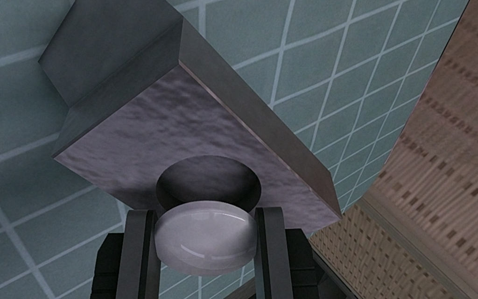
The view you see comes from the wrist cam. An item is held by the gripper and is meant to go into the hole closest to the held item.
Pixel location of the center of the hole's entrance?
(209, 192)
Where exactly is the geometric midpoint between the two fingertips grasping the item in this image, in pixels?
(206, 243)
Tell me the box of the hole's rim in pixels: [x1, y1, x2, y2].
[155, 155, 261, 224]
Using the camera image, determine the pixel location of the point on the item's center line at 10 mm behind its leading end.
(206, 251)
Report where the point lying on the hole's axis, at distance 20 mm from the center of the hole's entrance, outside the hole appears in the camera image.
(208, 253)
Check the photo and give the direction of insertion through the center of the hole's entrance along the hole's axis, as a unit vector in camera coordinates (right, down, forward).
[-0.04, -0.69, 0.73]
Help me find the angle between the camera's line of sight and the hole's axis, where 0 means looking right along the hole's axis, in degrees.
49
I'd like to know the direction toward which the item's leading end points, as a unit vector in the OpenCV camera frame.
[-0.04, -0.64, 0.77]
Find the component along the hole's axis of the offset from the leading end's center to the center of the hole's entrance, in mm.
6
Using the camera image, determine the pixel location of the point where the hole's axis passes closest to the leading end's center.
(208, 210)
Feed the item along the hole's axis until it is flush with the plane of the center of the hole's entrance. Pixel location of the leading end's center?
(207, 205)
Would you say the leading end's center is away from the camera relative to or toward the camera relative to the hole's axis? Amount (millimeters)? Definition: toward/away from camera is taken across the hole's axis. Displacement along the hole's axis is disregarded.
6 mm away
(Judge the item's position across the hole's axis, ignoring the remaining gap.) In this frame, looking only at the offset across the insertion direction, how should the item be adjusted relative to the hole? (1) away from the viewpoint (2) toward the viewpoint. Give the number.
2
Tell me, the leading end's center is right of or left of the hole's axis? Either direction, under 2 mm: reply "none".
none
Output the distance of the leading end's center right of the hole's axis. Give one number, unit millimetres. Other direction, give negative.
0
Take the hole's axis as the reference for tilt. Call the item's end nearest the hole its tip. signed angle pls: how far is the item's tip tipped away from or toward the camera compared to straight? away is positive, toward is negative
+4°
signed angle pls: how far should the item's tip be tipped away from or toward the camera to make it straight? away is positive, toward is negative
-4°
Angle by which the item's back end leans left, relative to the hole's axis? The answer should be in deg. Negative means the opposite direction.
0
